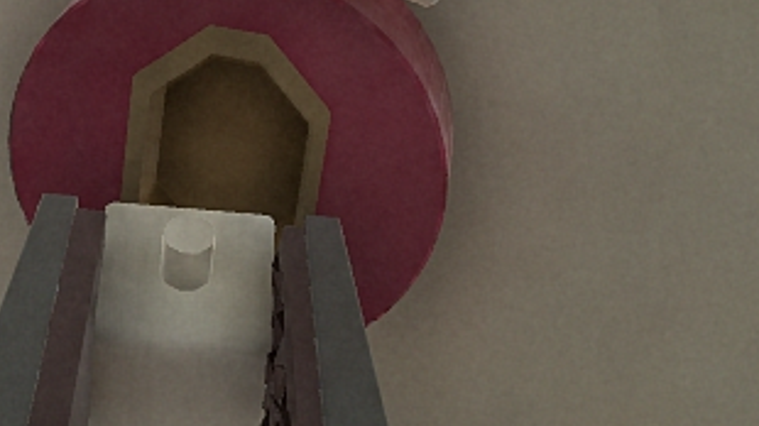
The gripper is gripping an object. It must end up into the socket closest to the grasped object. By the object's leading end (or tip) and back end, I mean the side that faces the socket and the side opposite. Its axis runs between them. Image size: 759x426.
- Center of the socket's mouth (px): (220, 173)
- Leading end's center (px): (185, 259)
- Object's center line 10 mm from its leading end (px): (179, 336)
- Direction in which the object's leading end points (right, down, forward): [0.06, -0.67, 0.74]
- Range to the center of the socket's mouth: 18.1 cm
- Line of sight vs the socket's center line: 29°
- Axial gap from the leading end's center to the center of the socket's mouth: 20.4 mm
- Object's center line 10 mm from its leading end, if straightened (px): (164, 309)
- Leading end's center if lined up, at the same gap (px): (184, 260)
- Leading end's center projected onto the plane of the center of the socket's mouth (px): (221, 172)

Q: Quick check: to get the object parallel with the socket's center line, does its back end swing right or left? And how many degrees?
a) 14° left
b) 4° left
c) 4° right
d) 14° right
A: a

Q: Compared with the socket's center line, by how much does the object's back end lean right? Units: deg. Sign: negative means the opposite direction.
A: 14

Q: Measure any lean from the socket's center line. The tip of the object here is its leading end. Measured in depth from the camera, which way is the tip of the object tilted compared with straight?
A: Toward the camera

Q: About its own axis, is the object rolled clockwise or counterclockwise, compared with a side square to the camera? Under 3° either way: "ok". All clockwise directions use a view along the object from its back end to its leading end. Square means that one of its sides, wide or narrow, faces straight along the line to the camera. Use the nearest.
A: ok
